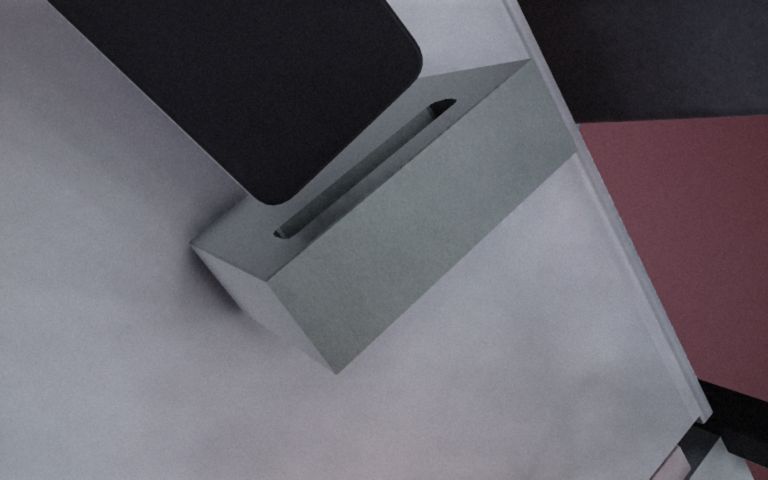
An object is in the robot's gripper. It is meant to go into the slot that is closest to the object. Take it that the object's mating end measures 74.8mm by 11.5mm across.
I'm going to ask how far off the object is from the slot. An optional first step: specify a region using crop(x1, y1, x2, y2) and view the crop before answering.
crop(130, 0, 490, 360)
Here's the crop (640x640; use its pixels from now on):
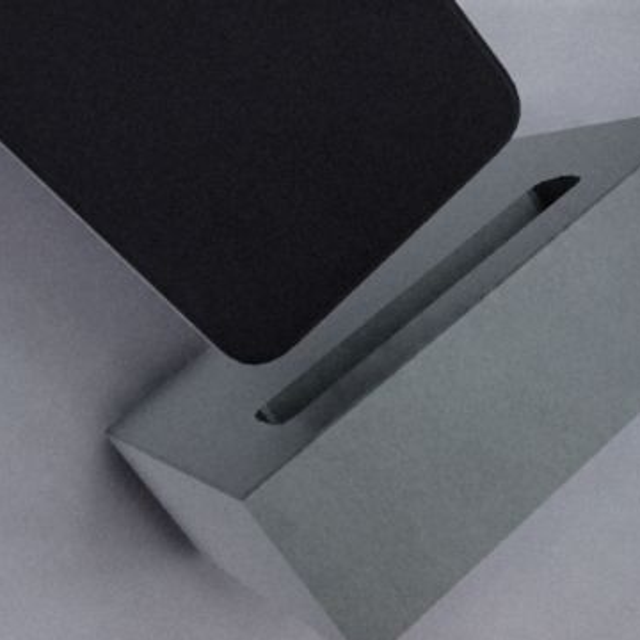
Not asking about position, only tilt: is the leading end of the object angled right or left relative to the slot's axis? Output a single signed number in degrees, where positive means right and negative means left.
8.6
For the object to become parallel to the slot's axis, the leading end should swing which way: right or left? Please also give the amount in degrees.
8.6 deg left
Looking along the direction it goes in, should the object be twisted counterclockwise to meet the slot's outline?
Yes.
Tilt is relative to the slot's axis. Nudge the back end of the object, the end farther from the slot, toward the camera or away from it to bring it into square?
Away from it
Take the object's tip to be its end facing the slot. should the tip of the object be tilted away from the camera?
no
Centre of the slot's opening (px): (423, 292)
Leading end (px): (392, 245)
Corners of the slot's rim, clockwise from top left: (248, 417), (542, 178), (590, 172), (281, 427)
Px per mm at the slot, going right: 5.2
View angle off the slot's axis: 73.5 deg
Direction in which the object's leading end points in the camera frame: [0.60, 0.62, 0.51]
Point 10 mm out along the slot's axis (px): (395, 249)
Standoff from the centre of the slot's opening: 11.0 mm
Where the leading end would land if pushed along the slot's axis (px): (422, 292)
